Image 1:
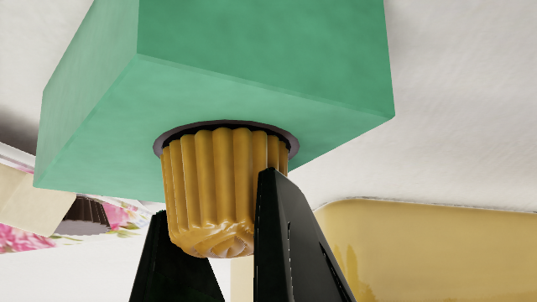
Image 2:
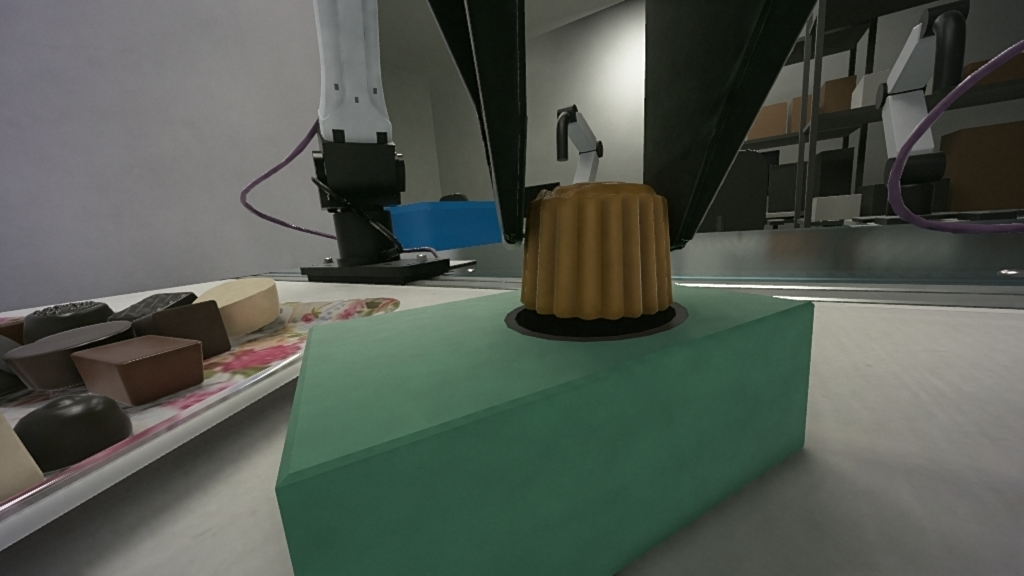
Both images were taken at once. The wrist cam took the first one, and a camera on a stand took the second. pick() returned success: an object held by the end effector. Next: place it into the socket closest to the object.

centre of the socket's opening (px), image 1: [226, 150]
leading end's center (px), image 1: [224, 153]
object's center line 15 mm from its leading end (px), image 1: [227, 219]
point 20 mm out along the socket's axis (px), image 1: [226, 237]
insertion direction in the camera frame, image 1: [-0.03, -0.94, 0.34]
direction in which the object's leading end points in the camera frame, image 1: [-0.07, -0.93, 0.37]
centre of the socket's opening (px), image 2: [592, 311]
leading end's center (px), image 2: [594, 300]
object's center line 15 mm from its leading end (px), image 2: [595, 223]
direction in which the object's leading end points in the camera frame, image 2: [0.03, 0.98, 0.18]
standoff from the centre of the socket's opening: 1.7 mm
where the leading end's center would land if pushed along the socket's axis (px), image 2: [594, 308]
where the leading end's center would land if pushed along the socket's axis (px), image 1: [224, 146]

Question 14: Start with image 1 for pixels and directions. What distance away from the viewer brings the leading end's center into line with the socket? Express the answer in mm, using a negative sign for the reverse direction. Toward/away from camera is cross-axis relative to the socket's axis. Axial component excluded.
2.1

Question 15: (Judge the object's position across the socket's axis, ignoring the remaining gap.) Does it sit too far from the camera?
No.

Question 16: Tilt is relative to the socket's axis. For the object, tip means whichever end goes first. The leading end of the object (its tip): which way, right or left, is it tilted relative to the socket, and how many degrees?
Left, 2°

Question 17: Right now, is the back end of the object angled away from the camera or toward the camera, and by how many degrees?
Toward the camera, 2 degrees
